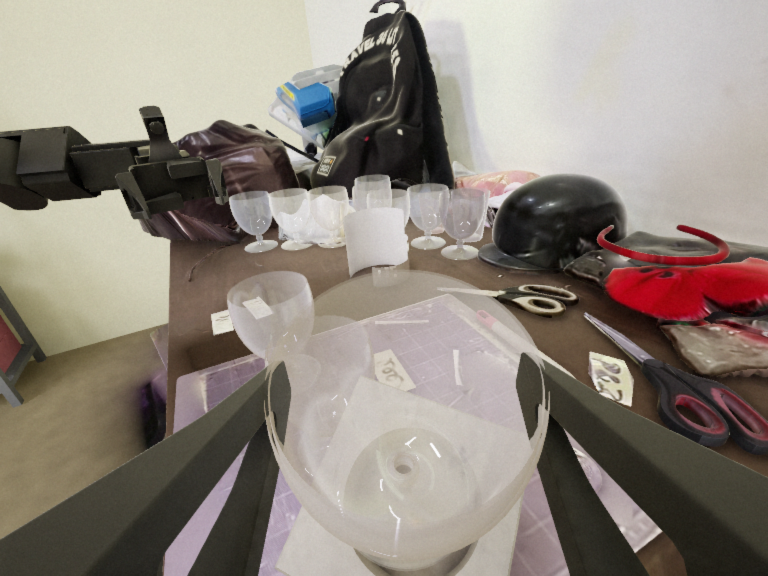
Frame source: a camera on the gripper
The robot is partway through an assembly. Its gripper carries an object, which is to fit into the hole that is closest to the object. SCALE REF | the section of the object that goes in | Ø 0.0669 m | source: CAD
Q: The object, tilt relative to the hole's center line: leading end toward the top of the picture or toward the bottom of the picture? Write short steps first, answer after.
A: Leading end at (403,482)
50 mm back along its center line: (403,443)
If it were straight, that would be at (393,466)
The difference has a component of 23.1 px toward the top of the picture
At about 2.97 px/mm, that's 23.1 / 2.97 = 7.8 mm
Its tail end leans asin(7.8 / 50) = 9° that way, so its leading end points toward the bottom of the picture
Answer: Down
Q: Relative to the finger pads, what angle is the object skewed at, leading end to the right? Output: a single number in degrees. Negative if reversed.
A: -1
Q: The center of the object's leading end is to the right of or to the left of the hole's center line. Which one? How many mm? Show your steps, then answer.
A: Leading end at (403,482), hole at (411,500)
Gap along the axis ≈ 11.3 mm
Pushed straight in, it lands at (405,484)
Its miss has a component of 5.7 px to the left
Scale that way ≈ 2.02 px/mm
Offset = 5.7 / 2.02 = 2.8 mm
Answer: Left, 2.8 mm
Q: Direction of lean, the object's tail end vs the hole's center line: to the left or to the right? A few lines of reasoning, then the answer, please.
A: Leading end at (403,482)
50 mm back along its center line: (403,443)
If it were straight, that would be at (393,466)
The difference has a component of 11.2 px to the right
At about 2.71 px/mm, that's 11.2 / 2.71 = 4.1 mm
Its tail end leans asin(4.1 / 50) = 5° that way, so its leading end points to the left
Answer: Right
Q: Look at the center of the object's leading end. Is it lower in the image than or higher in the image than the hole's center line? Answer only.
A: Higher
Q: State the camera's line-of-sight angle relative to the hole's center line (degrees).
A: 5°
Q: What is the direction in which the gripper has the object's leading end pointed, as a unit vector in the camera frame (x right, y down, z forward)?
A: [0.04, 0.68, 0.73]
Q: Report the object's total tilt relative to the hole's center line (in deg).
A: 10°
